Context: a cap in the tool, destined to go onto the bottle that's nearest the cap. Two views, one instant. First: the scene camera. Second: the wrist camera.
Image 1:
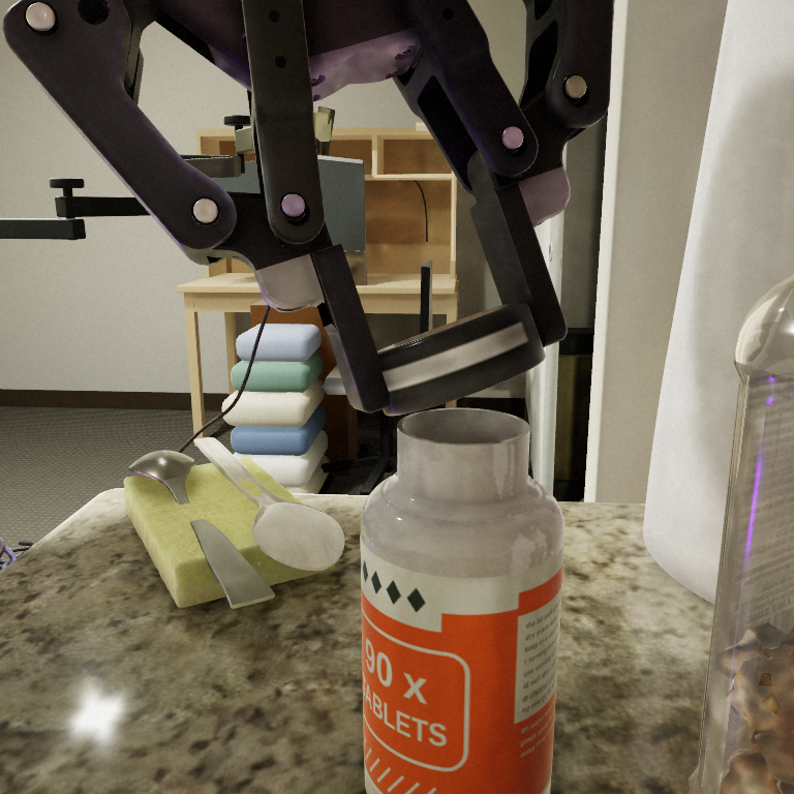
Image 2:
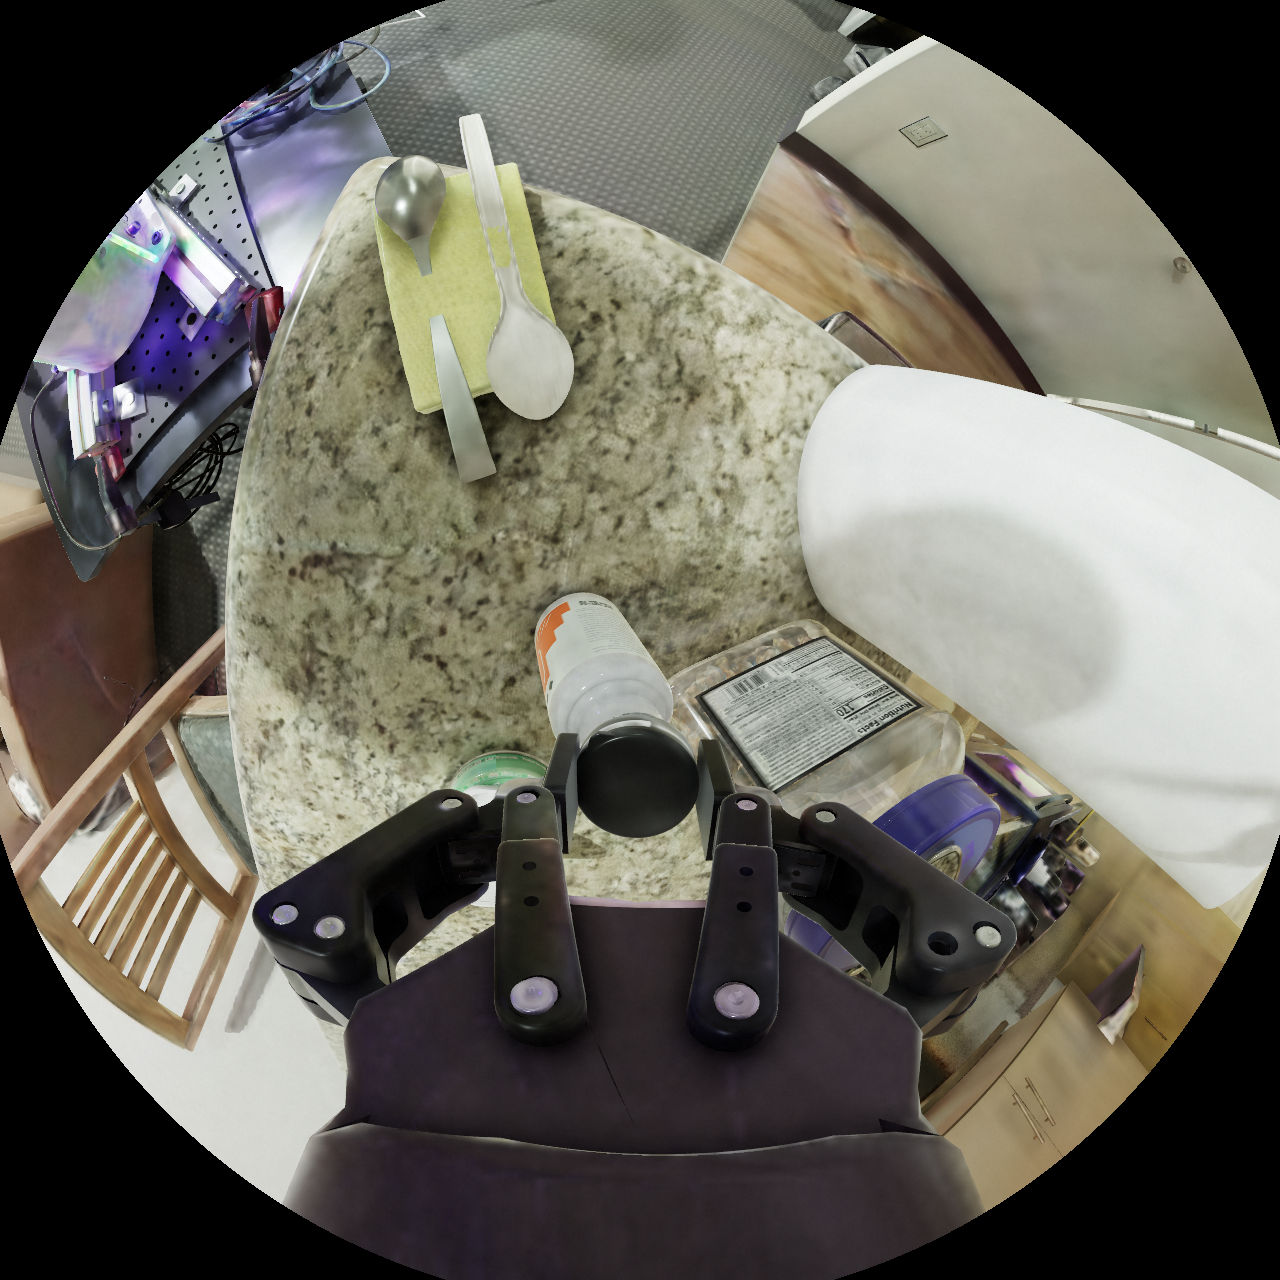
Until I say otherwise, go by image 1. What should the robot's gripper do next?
Tilt the cap's rear end 20.6° right and 6.7° to the near side, pivoting on its leading end. Then push it straight on.
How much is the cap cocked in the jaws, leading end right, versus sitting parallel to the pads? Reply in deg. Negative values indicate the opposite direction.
1.0
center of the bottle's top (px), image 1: (463, 425)
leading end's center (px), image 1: (464, 386)
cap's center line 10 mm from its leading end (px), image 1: (450, 346)
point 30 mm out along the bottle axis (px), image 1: (465, 300)
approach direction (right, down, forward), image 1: [0.00, 0.97, 0.25]
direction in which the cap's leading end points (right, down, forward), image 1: [0.34, 0.93, 0.09]
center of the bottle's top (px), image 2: (628, 749)
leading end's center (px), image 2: (636, 768)
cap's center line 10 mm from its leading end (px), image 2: (635, 782)
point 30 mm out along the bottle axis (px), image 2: (654, 807)
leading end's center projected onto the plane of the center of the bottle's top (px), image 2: (628, 751)
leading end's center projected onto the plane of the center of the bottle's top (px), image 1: (463, 425)
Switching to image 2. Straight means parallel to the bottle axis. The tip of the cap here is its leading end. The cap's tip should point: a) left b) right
a
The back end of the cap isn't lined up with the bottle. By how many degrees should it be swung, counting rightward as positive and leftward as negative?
+11.8°
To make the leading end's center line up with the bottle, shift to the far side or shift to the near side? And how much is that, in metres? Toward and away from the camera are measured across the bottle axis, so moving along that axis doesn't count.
near side, 0.001 m
